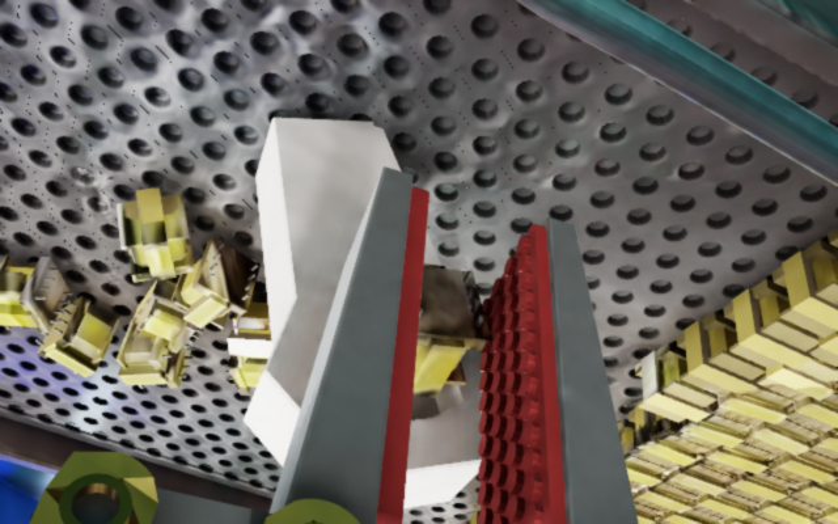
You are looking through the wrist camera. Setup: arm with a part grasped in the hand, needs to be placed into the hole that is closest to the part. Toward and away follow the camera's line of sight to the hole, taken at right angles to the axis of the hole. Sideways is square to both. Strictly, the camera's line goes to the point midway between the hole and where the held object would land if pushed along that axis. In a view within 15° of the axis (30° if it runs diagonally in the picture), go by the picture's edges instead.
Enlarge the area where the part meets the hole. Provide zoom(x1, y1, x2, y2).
zoom(320, 210, 610, 500)
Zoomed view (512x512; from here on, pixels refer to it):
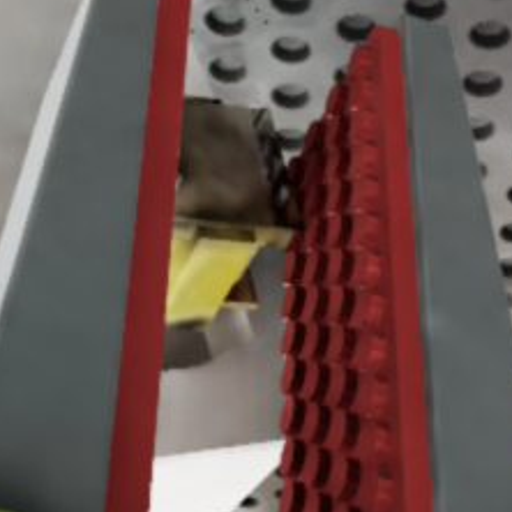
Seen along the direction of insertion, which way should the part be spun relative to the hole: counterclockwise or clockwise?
It should be spun counterclockwise.
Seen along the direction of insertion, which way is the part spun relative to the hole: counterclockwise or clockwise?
It's spun clockwise.
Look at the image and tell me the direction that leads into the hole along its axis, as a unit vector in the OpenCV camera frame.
[-0.33, 0.57, 0.75]
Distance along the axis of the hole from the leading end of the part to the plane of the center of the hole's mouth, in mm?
3.7 mm
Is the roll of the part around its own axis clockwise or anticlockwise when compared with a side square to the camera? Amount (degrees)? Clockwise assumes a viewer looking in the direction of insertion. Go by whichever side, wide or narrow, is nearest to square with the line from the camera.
anticlockwise, 30.0°
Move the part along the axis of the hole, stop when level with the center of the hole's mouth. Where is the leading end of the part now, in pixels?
[152, 273]
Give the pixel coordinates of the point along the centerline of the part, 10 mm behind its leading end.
[199, 188]
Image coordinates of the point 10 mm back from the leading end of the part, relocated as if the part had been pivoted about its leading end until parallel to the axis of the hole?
[199, 201]
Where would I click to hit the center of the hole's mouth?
[134, 263]
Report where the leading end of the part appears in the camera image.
[164, 254]
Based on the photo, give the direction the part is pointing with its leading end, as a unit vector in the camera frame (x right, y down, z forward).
[-0.33, 0.69, 0.65]
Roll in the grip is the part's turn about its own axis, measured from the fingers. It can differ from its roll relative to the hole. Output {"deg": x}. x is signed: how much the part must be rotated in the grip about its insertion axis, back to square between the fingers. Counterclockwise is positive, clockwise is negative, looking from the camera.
{"deg": -12.8}
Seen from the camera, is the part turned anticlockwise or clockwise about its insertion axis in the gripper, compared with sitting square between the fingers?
Anticlockwise
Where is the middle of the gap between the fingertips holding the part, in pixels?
[238, 93]
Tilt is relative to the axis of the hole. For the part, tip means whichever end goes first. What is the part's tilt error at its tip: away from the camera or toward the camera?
The tip is off by 8.1° toward the camera.
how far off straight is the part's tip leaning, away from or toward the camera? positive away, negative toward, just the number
-8.1°
